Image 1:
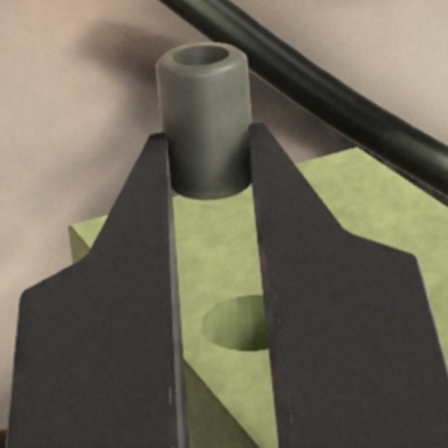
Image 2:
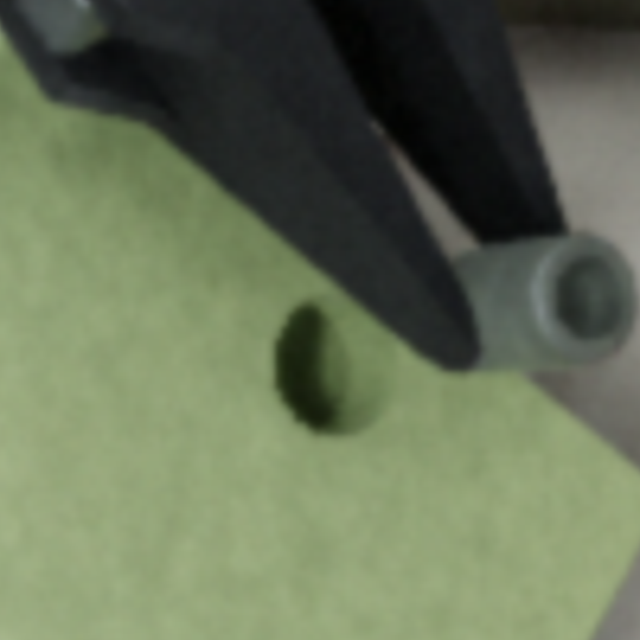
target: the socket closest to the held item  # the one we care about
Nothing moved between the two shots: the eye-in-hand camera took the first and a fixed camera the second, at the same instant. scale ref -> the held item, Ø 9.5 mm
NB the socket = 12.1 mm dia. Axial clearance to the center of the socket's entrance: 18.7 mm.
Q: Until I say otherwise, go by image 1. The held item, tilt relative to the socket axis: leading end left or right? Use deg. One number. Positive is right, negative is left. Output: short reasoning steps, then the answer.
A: Leading end at (212, 183)
10 mm back along its center line: (204, 97)
If it were straight, that would be at (204, 97)
The difference has a component of 0.5 px left
At about 9.48 px/mm, that's 0.5 / 9.48 = 0.1 mm
Its tail end leans asin(0.1 / 10) = 1° that way, so its leading end points right
Answer: 1
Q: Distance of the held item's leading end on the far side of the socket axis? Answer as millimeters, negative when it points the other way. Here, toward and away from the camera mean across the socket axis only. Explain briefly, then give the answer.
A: Image 1: leading end at (212, 183), socket at (253, 321)
Image 2: leading end at (475, 311), socket at (337, 364)
Let g be the gap along the axis, d the offset away from image 1's camera, and s the offset to the right in image 1
s ≈ -3.3 mm
In image 1 it looks 15.0 mm out along the axis: 0.85 g + 0.52 d + 0.01 s = 15.0
In image 2 it looks -3.1 mm across the axis (down is positive): 0.89 d + 0.45 s = -3.1
Solving: g = 18.8 mm, d = -1.8 mm
Answer: -1.8
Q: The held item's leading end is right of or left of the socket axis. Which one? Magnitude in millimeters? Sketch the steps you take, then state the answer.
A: Leading end at (212, 183), socket at (253, 321)
Gap along the axis ≈ 18.7 mm
Pushed straight in, it lands at (224, 332)
Its miss has a component of 29.4 px left
Scale that way ≈ 8.8 px/mm
Offset = 29.4 / 8.8 = 3.3 mm
Answer: Left, 3.3 mm
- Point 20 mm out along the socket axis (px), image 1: (241, 163)
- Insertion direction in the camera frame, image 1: [0.08, 0.93, 0.36]
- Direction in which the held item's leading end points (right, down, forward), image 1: [0.08, 0.93, 0.35]
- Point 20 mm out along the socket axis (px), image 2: (464, 353)
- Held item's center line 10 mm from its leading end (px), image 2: (551, 303)
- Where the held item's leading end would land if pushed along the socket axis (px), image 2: (356, 326)
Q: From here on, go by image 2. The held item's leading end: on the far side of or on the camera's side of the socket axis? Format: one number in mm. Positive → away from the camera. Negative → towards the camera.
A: 2.2
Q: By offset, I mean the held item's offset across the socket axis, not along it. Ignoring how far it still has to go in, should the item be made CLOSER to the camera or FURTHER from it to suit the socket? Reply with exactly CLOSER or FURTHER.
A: CLOSER
